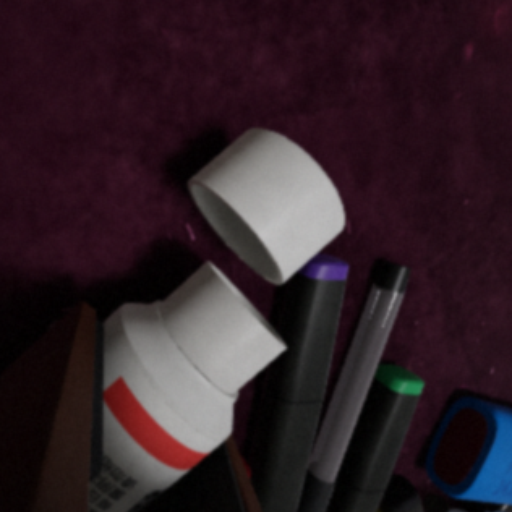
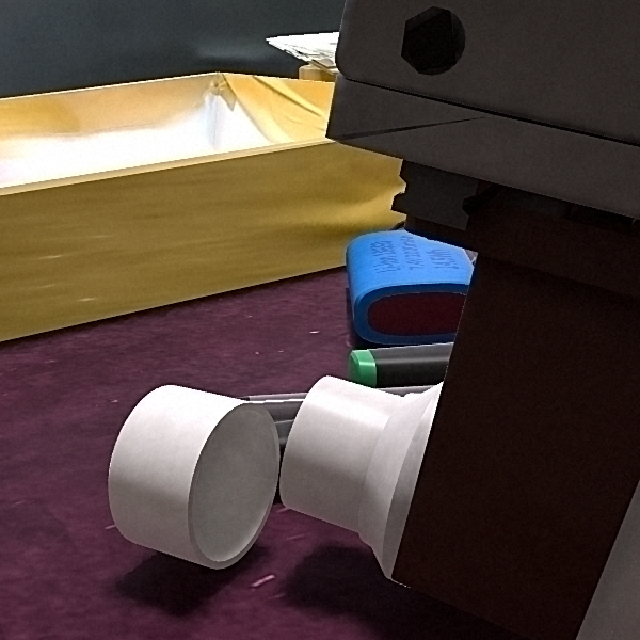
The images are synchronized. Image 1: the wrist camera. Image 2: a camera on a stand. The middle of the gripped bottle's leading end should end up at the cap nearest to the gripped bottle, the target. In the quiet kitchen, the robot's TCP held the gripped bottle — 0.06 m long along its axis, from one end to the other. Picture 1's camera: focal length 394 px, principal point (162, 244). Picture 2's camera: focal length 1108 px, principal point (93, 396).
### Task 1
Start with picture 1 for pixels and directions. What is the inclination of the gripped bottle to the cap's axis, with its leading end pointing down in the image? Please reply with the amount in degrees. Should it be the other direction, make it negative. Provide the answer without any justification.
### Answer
-1
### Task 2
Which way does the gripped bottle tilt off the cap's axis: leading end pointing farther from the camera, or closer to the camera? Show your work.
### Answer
If it were straight, the gripped bottle would be seen about 83° from end-on
It's seen about 93° from end-on
Its back end leans 93 - 83 = 10° farther from the camera, so its leading end points closer to the camera
Answer: closer
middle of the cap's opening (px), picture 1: (232, 233)
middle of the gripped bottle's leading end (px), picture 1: (246, 302)
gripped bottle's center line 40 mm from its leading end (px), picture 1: (116, 417)
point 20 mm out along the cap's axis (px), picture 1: (164, 292)
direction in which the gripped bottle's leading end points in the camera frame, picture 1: [0.73, -0.68, -0.11]
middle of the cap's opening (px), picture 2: (236, 486)
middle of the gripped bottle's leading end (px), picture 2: (309, 442)
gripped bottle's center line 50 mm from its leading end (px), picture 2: (603, 536)
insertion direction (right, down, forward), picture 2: [-0.77, -0.18, 0.61]
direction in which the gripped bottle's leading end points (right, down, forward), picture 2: [-0.83, -0.28, 0.48]
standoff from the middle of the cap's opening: 7.9 mm
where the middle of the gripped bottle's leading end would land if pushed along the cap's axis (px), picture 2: (271, 433)
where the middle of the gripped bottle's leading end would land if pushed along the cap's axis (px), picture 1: (273, 278)
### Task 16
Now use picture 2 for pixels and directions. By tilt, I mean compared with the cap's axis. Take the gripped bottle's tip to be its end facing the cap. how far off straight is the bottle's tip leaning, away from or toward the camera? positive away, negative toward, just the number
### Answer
-9°
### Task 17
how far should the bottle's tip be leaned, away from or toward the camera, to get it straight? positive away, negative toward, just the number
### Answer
+9°
